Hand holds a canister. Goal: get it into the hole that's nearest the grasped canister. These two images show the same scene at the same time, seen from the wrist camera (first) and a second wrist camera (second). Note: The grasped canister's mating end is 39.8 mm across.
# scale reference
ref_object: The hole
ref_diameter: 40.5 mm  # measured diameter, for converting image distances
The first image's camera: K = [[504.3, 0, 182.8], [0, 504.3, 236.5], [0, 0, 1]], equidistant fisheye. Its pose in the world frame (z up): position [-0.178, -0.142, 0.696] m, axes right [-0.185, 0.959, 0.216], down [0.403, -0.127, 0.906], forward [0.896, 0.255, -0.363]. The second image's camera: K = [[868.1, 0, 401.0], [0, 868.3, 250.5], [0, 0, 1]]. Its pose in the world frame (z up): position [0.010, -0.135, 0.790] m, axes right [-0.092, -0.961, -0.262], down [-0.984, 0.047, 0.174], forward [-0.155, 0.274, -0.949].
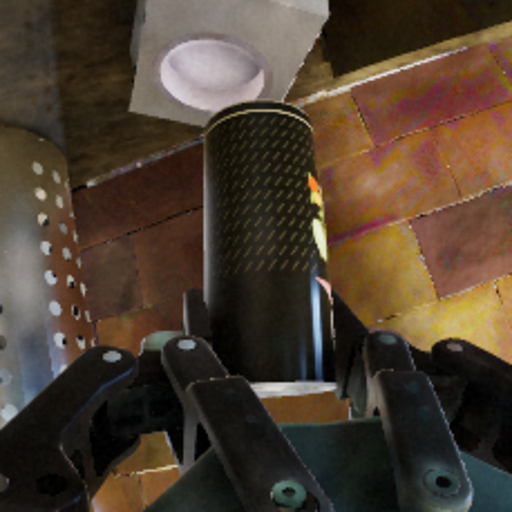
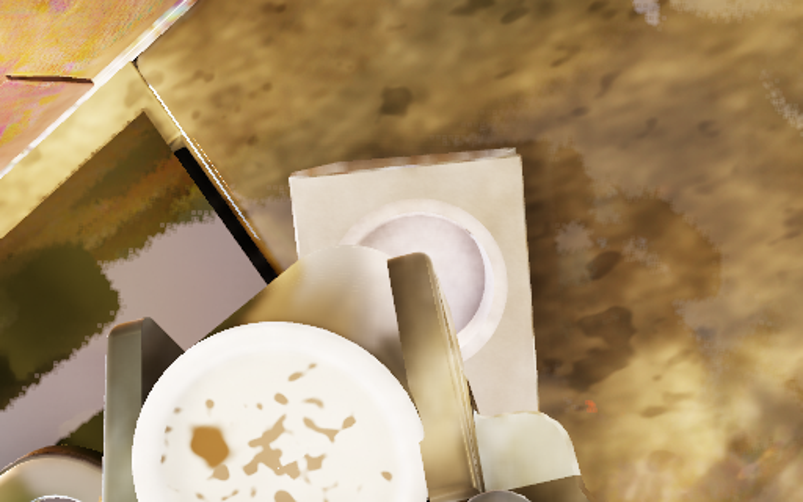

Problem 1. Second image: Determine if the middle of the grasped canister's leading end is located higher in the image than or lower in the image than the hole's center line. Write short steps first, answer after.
Leading end at (349, 327), hole at (418, 287)
Gap along the axis ≈ 23.4 mm
Pushed straight in, it lands at (347, 306)
Its miss has a component of 17.1 px toward the bottom of the picture
Scale that way ≈ 3.73 px/mm
Offset = 17.1 / 3.73 = 4.6 mm
Final answer: lower

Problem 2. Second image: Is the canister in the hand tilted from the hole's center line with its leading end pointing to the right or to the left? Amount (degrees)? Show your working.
Leading end at (349, 327)
50 mm back along its center line: (318, 385)
If it were straight, that would be at (356, 392)
The difference has a component of 38.2 px to the left
At about 5.6 px/mm, that's 38.2 / 5.6 = 6.8 mm
Its back end leans asin(6.8 / 50) = 8° that way, so its leading end points to the right
Final answer: 8 degrees right

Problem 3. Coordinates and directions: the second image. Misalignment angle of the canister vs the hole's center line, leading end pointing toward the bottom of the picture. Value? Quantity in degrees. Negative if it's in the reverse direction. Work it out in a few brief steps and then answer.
Leading end at (349, 327)
50 mm back along its center line: (318, 385)
If it were straight, that would be at (356, 392)
The difference has a component of 7.2 px toward the top of the picture
At about 5.39 px/mm, that's 7.2 / 5.39 = 1.3 mm
Its back end leans asin(1.3 / 50) = 1° that way, so its leading end points toward the bottom of the picture
Final answer: 1

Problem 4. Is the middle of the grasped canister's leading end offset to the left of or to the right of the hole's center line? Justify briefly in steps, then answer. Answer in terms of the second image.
Leading end at (349, 327), hole at (418, 287)
Gap along the axis ≈ 23.4 mm
Pushed straight in, it lands at (347, 306)
Its miss has a component of 70.7 px to the left
Scale that way ≈ 3.79 px/mm
Offset = 70.7 / 3.79 = 18.7 mm
Final answer: left
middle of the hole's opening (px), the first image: (211, 77)
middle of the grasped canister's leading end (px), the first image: (258, 131)
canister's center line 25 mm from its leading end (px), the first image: (263, 192)
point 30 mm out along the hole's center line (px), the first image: (204, 138)
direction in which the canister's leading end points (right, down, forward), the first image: [0.00, -0.93, 0.37]
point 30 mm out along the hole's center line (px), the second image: (431, 312)
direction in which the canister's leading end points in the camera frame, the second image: [0.05, -0.12, 0.99]
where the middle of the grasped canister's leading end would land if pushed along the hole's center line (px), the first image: (260, 84)
